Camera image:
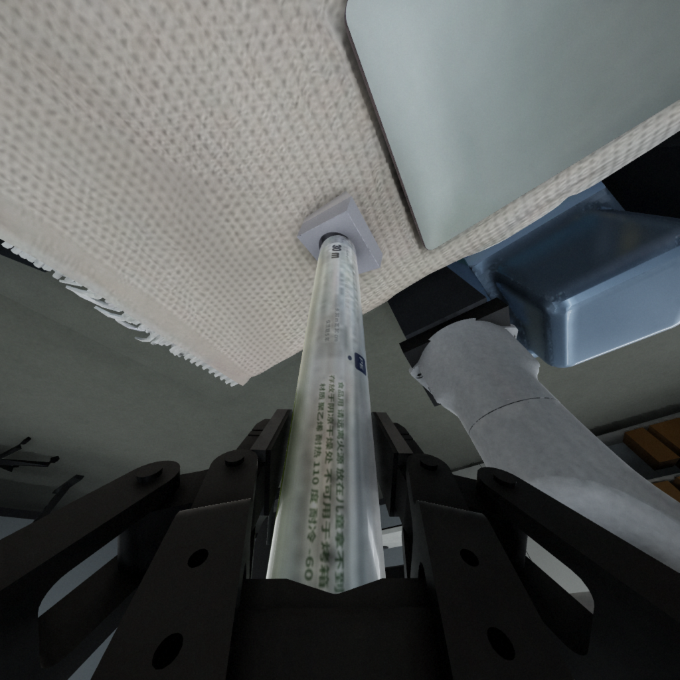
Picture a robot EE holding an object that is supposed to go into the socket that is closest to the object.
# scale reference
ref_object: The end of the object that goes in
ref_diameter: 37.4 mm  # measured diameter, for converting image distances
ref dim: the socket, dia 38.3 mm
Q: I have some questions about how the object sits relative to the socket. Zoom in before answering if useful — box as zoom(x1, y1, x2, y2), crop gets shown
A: zoom(240, 170, 440, 370)
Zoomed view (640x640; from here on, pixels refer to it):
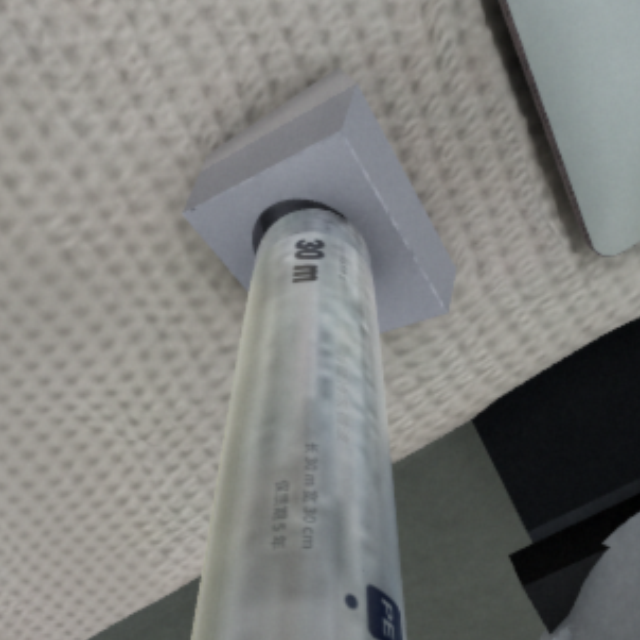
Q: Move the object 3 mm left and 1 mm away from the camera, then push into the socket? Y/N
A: No. Swing the object's tail end 7 deg left and 19 deg away from the camera, pivoting on its leading end. Then make that move, and guide it straight in.
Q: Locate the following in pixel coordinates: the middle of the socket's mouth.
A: [308, 252]
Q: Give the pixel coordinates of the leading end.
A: [313, 266]
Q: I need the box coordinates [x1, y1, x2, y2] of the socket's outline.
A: [252, 198, 366, 297]
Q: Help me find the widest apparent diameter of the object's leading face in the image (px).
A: 114
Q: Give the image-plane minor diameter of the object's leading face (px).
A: 111
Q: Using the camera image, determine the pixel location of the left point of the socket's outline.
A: [252, 230]
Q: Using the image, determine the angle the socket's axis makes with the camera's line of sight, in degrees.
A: 43
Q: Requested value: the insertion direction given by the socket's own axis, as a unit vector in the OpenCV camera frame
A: [0.22, -0.88, 0.42]
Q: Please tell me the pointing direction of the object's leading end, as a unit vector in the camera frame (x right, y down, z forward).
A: [0.01, -0.75, 0.66]
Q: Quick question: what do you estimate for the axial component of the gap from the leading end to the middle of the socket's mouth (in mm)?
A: 6
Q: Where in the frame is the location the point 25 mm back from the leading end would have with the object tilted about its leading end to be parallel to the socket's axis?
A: [295, 324]
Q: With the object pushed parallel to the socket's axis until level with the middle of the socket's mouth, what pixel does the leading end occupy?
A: [317, 253]
